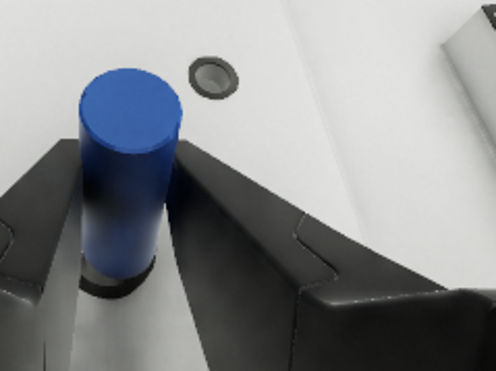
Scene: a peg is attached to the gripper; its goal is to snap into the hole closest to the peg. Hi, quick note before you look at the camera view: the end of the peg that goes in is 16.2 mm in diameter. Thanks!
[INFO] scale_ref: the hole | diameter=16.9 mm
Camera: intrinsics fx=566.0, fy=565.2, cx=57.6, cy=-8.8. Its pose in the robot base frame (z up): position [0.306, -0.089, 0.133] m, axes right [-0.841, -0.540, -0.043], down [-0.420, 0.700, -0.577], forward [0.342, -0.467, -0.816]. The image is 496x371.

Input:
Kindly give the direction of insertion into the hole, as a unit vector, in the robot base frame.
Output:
[0.00, 0.00, -1.00]
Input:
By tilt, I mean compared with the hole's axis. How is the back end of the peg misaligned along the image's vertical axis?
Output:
Tilted up
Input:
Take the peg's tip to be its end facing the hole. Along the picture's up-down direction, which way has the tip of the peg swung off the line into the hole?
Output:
Downward
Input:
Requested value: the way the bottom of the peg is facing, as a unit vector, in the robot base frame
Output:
[-0.10, 0.17, -0.98]
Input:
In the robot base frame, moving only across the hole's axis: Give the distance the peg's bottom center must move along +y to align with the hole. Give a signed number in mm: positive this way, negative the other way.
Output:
1
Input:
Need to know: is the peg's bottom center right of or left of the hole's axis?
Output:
right
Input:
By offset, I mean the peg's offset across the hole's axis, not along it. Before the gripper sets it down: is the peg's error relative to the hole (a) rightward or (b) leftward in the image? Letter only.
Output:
a
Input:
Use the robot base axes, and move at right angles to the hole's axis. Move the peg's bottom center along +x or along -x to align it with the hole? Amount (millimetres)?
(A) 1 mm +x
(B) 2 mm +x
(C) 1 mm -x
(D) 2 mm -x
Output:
B
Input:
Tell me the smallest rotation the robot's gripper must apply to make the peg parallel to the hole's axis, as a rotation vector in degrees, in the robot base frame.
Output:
[-10, -6, 0]
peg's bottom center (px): (118, 240)
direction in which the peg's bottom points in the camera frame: [0.04, 0.73, 0.68]
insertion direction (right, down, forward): [0.04, 0.58, 0.82]
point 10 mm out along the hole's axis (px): (108, 232)
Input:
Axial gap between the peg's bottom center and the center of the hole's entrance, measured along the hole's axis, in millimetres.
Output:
Can't tell exactly when looking along the axis: probably 0 to 7 mm. A look from the side would settle it.
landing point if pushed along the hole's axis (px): (117, 243)
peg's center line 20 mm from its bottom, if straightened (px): (122, 217)
